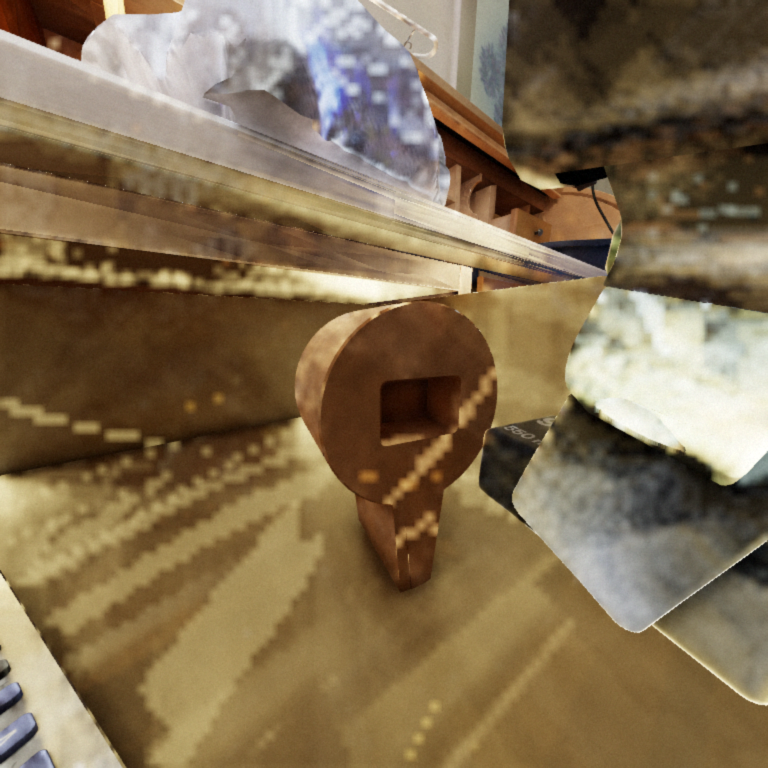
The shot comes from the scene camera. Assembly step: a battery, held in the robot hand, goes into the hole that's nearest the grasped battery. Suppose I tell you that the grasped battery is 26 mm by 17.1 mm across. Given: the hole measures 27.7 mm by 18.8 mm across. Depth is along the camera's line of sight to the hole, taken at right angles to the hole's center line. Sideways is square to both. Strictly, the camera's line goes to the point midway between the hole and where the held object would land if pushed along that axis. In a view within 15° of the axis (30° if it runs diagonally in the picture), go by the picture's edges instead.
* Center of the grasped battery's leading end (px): (514, 448)
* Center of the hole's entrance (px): (422, 409)
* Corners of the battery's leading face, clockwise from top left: (481, 427), (552, 412), (542, 466), (474, 488)
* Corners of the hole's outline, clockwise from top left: (380, 381), (461, 374), (458, 432), (380, 447)
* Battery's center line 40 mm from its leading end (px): (758, 578)
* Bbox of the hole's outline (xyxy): [380, 374, 461, 447]
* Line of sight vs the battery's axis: 57°
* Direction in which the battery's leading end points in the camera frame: [-0.42, -0.24, 0.87]
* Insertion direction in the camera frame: [-0.43, -0.18, 0.88]
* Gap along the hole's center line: 18.6 mm
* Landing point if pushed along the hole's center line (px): (466, 426)

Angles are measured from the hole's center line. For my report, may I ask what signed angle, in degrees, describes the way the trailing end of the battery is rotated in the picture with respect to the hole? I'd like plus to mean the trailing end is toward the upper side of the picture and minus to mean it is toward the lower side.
-4°

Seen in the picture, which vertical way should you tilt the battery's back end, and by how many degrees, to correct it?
Up, 4°

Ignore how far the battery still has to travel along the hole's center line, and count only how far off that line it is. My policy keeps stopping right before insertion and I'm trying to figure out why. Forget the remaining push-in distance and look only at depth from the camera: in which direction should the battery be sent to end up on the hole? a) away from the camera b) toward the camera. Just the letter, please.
b

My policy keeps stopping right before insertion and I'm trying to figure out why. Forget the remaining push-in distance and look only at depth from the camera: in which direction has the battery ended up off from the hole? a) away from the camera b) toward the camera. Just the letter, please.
a

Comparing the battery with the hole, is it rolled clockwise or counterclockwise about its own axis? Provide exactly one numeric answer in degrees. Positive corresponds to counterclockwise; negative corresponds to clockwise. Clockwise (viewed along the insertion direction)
1

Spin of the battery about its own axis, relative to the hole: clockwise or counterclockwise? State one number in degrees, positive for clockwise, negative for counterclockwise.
-1
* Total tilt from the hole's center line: 4°
